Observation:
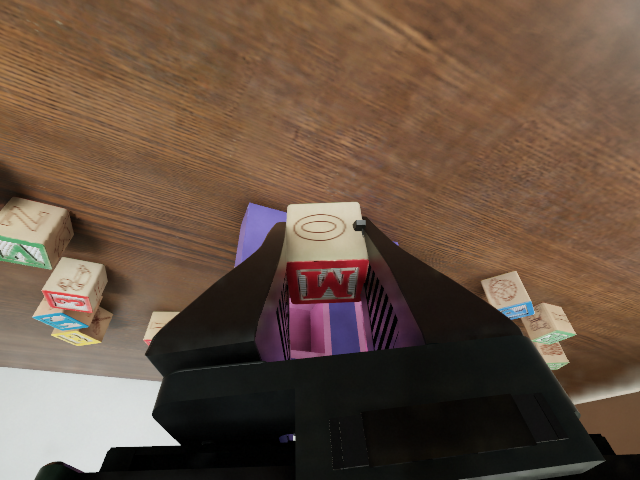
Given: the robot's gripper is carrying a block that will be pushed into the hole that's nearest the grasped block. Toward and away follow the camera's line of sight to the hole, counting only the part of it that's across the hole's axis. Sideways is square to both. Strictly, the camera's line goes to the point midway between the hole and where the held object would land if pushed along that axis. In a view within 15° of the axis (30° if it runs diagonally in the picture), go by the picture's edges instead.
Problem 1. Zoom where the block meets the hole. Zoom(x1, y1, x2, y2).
zoom(170, 170, 390, 390)
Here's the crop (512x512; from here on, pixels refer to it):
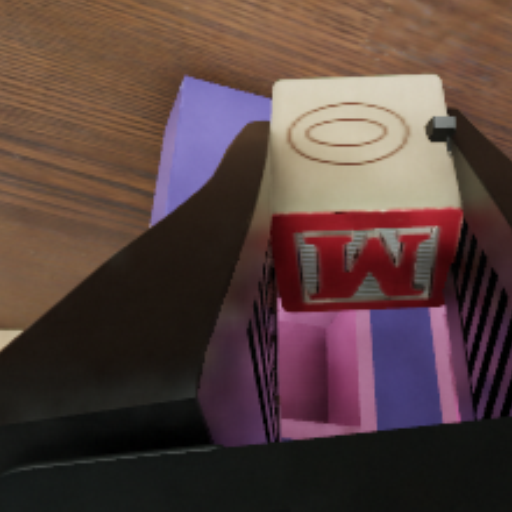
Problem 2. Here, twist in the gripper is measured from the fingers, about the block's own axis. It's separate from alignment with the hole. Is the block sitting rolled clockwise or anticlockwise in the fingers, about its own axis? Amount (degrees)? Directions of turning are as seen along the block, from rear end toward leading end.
anticlockwise, 0.1 deg
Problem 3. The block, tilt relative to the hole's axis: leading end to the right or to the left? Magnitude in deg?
right, 21.2 deg
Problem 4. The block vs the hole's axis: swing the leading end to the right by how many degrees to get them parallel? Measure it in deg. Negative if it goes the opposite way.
-21.2
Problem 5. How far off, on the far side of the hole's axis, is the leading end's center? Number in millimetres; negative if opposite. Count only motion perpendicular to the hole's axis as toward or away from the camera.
4.9
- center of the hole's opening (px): (293, 348)
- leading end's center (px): (361, 242)
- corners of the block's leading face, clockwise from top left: (286, 184), (430, 179), (448, 307), (282, 314)
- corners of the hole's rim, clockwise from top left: (228, 274), (354, 296), (360, 427), (218, 411)
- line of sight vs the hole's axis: 31.2 deg
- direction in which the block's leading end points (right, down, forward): [0.02, 0.65, 0.76]
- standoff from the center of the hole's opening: 37.5 mm
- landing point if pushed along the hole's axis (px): (293, 324)
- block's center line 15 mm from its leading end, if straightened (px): (397, 199)
